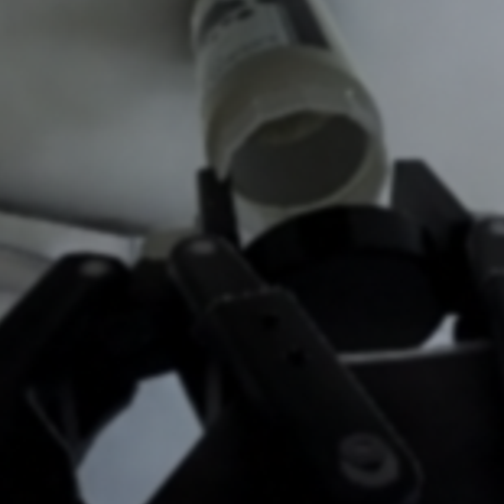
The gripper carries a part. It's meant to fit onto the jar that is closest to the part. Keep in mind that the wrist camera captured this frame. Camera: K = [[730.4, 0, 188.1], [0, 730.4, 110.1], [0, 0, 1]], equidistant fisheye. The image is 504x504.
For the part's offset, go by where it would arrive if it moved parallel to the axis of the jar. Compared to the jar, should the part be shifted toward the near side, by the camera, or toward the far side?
Toward the near side, 11.4 mm.
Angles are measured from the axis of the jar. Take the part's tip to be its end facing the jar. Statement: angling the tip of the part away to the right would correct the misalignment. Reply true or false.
false
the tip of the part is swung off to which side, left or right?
right
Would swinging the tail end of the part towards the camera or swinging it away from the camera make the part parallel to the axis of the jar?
Towards
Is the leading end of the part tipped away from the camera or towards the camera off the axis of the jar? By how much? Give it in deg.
Towards, 7 degrees
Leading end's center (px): (333, 279)
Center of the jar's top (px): (305, 179)
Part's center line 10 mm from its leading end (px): (341, 317)
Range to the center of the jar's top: 16.1 cm
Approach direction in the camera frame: [-0.04, -0.51, 0.86]
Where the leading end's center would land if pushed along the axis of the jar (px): (316, 217)
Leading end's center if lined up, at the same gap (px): (322, 240)
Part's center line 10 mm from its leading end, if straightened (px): (342, 313)
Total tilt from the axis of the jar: 7 degrees
